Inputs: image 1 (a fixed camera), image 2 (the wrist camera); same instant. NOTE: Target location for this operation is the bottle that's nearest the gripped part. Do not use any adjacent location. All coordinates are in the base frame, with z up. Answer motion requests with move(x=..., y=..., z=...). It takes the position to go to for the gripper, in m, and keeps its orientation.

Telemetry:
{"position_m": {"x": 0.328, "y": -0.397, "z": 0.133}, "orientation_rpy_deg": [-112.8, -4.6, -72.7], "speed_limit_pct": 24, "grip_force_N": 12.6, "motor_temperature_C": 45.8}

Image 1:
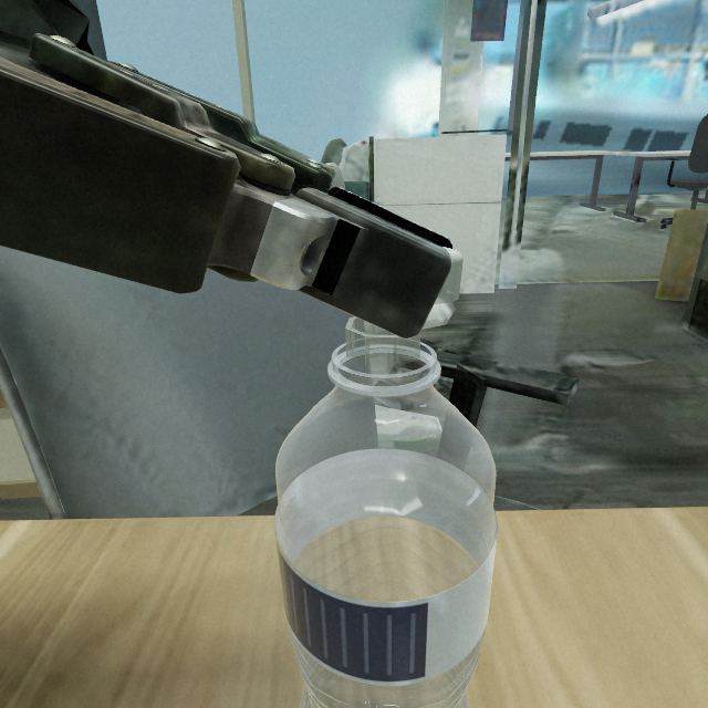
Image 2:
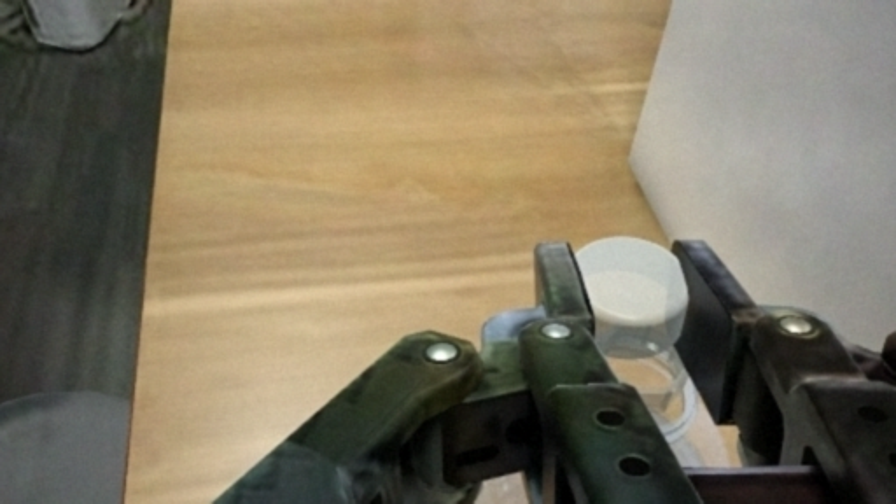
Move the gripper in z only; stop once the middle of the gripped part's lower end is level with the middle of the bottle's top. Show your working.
Now at {"x": 0.328, "y": -0.397, "z": 0.133}
Move by {"x": 0.000, "y": 0.000, "z": -0.007}
x: 0.328 + 0.000 = 0.328
y: -0.397 + 0.000 = -0.397
z: 0.133 - 0.007 = 0.126
So: move(x=0.328, y=-0.397, z=0.126)

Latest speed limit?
24%
